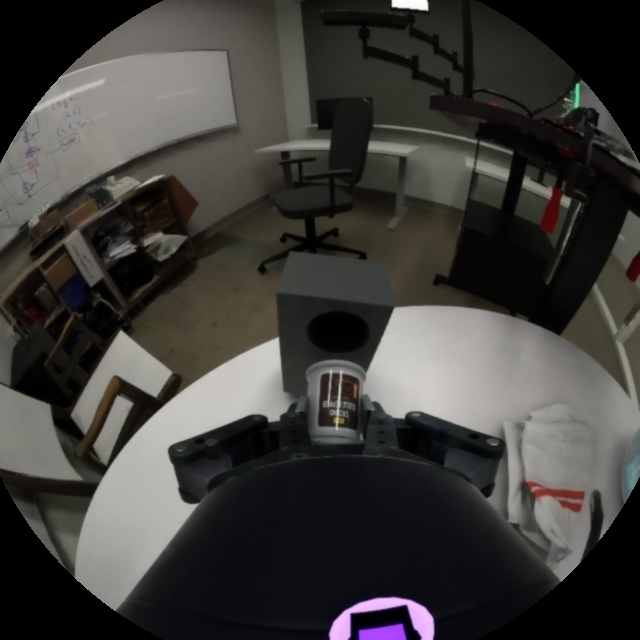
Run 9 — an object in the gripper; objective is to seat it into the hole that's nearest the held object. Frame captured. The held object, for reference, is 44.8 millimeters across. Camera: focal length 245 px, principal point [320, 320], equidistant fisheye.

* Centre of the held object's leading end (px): [336, 374]
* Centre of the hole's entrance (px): [338, 334]
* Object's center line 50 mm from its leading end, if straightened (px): [332, 439]
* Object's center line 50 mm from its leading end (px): [332, 440]

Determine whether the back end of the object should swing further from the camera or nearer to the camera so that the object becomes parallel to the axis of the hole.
Nearer
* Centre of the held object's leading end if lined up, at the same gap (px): [337, 355]
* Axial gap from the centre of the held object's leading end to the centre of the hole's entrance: 18.8 mm
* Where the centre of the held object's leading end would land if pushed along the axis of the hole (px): [337, 354]
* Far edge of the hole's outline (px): [337, 352]

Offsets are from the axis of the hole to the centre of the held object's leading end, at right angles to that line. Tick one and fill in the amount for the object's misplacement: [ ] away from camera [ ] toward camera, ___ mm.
Away from camera, 24.6 mm
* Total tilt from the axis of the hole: 3°
